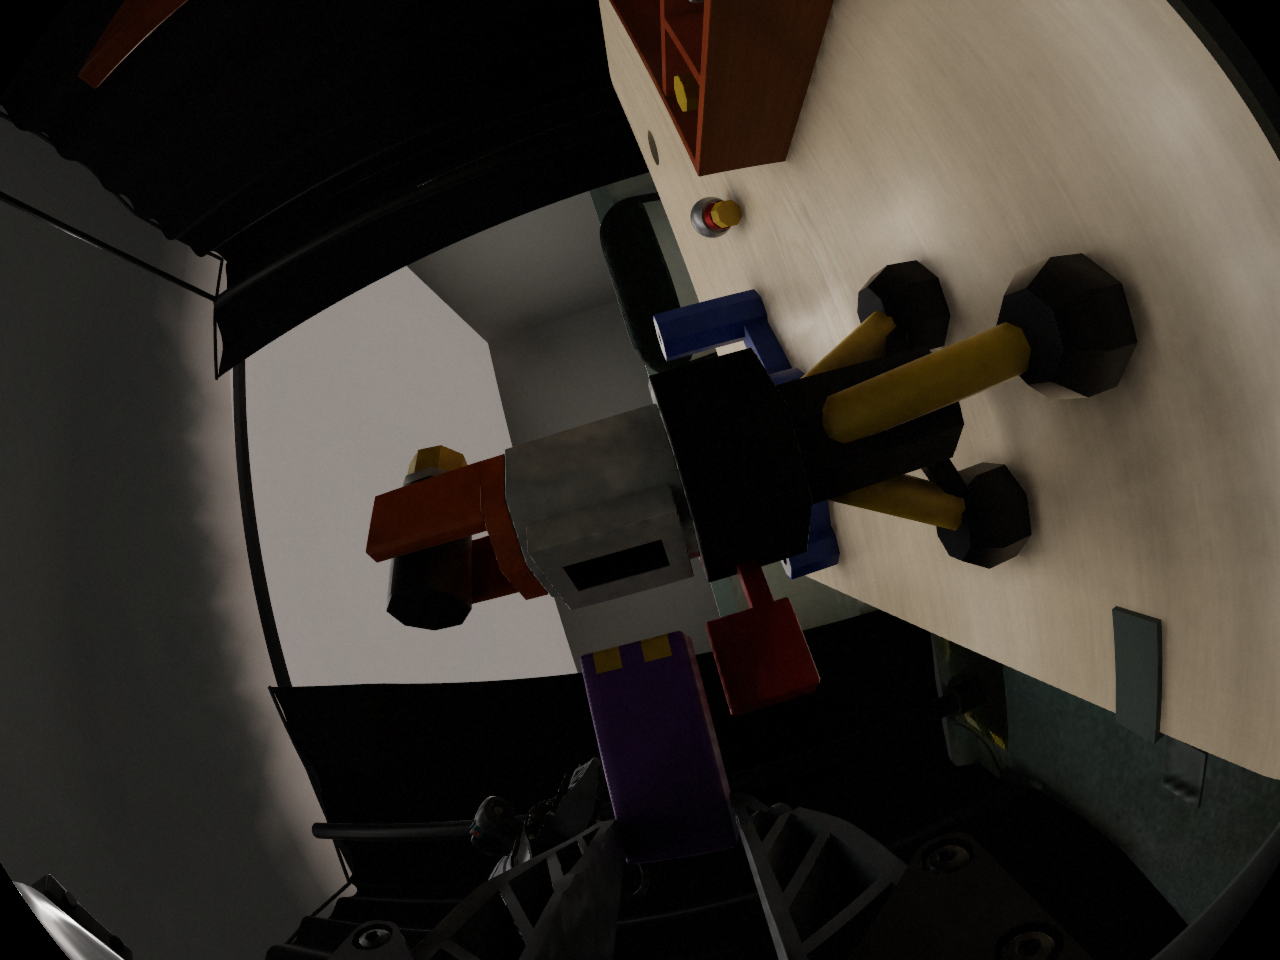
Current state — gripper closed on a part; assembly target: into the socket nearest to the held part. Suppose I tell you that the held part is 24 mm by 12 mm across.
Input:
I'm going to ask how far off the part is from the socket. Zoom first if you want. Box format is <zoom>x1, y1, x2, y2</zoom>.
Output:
<zoom>350, 420, 840, 910</zoom>
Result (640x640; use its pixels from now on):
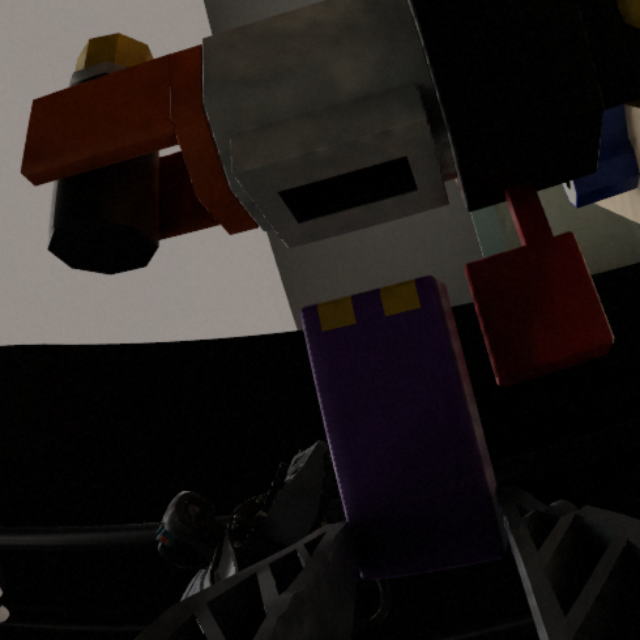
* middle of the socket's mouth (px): [349, 191]
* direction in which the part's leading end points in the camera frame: [-0.22, -0.88, 0.43]
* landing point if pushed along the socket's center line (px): [350, 186]
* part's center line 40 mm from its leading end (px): [426, 515]

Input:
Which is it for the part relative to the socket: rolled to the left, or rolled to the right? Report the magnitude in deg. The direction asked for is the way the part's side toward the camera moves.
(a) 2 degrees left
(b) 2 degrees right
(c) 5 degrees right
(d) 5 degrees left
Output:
d

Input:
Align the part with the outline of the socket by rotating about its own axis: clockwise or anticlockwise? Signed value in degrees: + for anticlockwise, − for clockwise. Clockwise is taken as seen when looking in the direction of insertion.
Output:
-5

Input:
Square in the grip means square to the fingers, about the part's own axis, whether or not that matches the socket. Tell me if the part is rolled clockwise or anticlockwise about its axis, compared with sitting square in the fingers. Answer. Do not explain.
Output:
anticlockwise

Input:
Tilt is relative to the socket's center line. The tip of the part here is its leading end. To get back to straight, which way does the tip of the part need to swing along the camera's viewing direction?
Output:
Away from the camera

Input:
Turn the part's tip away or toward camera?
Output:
away
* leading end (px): [373, 293]
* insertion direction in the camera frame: [-0.19, -0.73, 0.65]

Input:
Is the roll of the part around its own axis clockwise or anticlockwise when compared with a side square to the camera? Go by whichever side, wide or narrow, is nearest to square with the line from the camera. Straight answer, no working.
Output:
anticlockwise
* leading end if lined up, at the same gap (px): [371, 298]

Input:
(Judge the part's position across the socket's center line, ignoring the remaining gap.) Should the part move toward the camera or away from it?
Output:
away

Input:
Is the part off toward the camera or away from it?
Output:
toward

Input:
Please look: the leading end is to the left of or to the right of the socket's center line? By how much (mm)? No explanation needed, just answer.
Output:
right, 0.4 mm
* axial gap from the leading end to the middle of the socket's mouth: 22.7 mm

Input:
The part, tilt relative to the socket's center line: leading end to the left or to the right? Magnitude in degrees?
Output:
left, 1 degree

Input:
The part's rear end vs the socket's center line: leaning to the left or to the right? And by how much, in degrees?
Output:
right, 1 degree
